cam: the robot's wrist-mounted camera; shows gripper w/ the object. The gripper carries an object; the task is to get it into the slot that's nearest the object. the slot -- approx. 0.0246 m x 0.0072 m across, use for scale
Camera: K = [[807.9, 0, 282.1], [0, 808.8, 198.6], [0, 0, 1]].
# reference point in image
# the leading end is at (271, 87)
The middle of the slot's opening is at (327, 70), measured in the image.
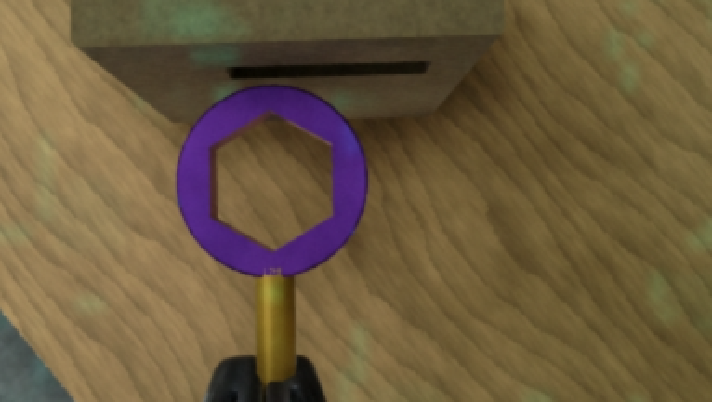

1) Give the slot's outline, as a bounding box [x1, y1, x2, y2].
[223, 61, 432, 79]

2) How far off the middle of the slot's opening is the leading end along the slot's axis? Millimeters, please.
2.9 mm

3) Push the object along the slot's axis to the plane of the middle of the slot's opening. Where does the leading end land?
(271, 62)

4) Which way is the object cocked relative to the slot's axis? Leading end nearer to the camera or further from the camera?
nearer

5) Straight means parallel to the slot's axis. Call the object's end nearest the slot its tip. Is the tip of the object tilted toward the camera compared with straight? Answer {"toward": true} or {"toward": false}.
{"toward": true}

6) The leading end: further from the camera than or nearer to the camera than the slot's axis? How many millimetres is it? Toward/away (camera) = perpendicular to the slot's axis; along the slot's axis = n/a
5.2 mm nearer
